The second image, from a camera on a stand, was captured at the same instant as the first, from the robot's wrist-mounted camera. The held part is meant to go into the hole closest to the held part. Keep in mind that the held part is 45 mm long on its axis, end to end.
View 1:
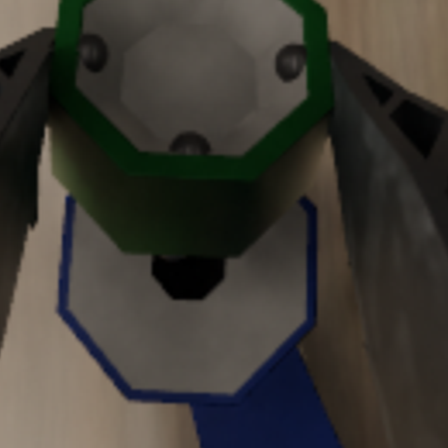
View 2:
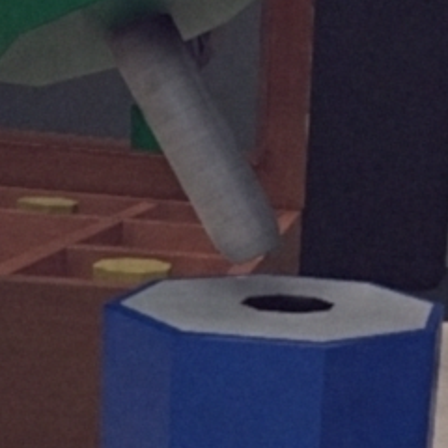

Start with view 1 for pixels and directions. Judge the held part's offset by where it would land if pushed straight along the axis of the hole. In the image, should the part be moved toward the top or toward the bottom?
Bottom
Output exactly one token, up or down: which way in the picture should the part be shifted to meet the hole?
down
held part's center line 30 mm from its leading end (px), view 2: [128, 10]
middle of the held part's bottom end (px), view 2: [259, 256]
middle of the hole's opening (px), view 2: [288, 303]
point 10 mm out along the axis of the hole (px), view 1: [189, 268]
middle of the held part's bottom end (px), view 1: [172, 240]
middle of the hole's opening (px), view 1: [189, 260]
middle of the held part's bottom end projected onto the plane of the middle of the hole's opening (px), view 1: [173, 236]
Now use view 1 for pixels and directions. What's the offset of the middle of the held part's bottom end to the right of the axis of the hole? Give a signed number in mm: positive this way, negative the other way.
-2
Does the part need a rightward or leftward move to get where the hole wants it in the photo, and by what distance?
Rightward, 2 mm
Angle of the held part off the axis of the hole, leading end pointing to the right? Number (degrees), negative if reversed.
-3
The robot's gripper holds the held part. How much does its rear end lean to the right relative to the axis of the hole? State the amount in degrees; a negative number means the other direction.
3
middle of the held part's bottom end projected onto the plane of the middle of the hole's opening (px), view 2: [257, 305]
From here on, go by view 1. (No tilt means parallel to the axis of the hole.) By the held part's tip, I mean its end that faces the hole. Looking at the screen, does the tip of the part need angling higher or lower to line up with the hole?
Higher
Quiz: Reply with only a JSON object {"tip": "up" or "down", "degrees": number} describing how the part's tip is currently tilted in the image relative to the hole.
{"tip": "down", "degrees": 30}
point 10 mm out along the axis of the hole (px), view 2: [292, 220]
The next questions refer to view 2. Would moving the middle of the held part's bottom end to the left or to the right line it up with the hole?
right
